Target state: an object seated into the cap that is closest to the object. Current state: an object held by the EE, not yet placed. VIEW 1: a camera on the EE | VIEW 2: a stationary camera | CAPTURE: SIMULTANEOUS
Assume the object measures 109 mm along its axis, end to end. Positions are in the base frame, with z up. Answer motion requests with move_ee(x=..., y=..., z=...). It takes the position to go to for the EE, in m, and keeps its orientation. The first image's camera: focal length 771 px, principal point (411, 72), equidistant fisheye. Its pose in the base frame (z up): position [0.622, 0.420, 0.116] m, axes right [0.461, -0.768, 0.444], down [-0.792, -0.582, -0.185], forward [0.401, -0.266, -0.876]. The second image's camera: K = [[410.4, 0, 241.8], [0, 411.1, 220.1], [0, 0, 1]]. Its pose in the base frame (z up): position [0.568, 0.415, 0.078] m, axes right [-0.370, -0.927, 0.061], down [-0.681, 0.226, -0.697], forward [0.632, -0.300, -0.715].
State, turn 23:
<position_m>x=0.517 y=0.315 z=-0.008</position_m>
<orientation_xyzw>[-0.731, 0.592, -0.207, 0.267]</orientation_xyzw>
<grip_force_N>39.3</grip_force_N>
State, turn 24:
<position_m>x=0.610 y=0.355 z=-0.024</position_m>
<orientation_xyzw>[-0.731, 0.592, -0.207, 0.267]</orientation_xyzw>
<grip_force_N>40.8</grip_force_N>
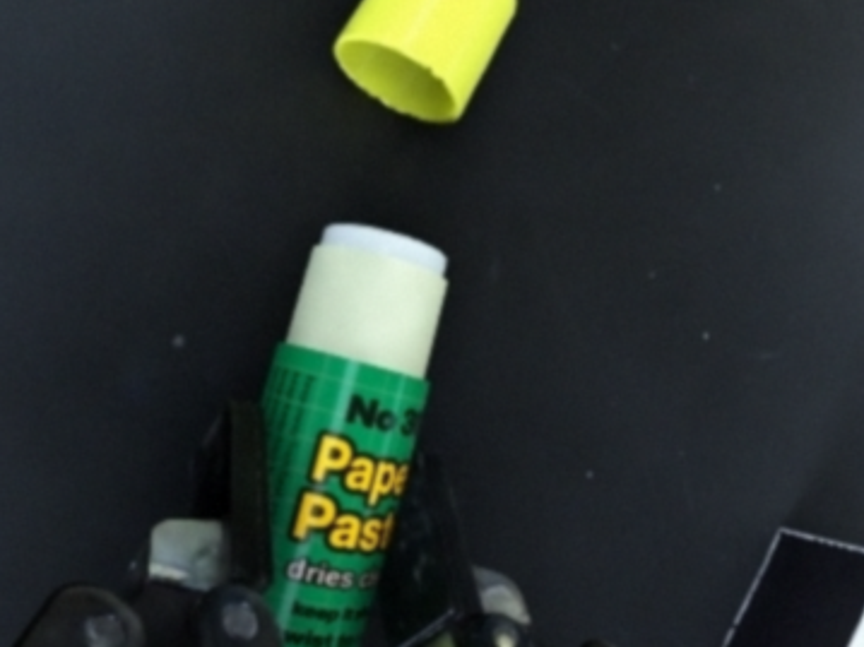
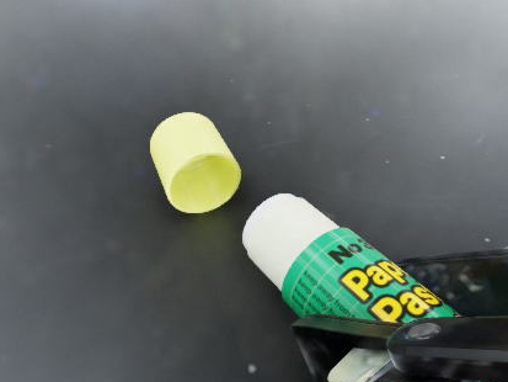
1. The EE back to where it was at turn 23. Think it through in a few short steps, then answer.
Now at x=0.610 y=0.355 z=-0.024
Move by x=-0.093 y=-0.040 z=0.016
x: 0.610 - 0.093 = 0.517
y: 0.355 - 0.040 = 0.315
z: -0.024 + 0.016 = -0.008
So: move_ee(x=0.517, y=0.315, z=-0.008)
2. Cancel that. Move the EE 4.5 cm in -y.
move_ee(x=0.610, y=0.310, z=-0.024)
